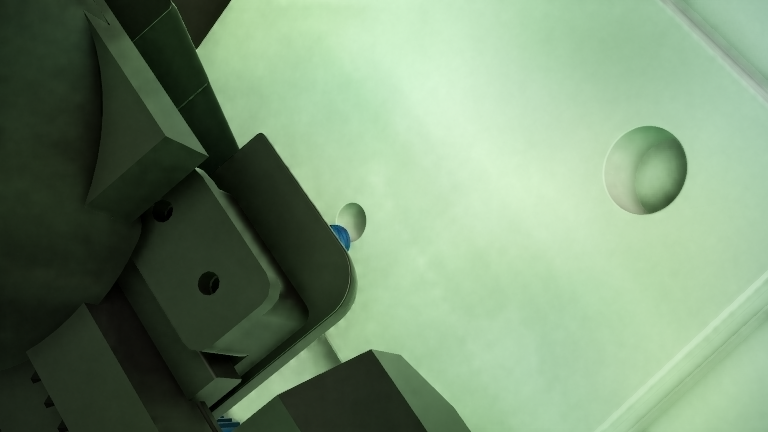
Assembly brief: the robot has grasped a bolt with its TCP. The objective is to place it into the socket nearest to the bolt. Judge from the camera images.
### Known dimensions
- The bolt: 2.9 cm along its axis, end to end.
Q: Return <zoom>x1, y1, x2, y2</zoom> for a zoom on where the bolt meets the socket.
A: <zoom>260, 140, 420, 300</zoom>
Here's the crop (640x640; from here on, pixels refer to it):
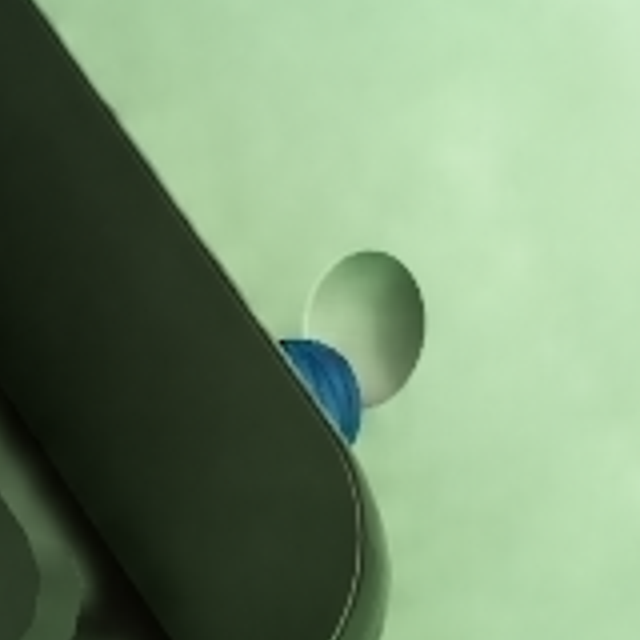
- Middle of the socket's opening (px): [362, 329]
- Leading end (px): [305, 410]
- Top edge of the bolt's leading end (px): [311, 338]
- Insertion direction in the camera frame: [0.63, 0.11, 0.77]
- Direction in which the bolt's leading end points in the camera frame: [0.54, -0.03, 0.84]
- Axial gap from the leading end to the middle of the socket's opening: 2.5 mm
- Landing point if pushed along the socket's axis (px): [334, 414]

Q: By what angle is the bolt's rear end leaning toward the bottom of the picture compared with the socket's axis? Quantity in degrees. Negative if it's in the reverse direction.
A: 7

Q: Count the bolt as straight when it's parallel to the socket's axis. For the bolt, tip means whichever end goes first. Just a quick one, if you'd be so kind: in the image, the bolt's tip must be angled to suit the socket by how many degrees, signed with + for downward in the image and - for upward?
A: +7°

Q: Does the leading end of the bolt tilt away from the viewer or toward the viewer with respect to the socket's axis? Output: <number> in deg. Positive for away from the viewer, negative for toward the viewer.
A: 7

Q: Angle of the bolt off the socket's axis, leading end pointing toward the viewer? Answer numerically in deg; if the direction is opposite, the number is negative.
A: -7

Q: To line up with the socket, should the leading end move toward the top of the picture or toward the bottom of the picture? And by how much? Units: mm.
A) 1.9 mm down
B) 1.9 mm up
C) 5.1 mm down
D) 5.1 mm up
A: D

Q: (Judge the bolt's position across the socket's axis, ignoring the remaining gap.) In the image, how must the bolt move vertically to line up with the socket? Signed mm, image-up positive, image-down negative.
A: +5.1 mm

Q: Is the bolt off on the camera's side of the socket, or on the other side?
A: the other side

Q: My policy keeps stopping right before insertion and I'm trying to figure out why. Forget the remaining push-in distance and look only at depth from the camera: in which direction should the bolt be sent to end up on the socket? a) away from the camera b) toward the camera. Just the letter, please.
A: b
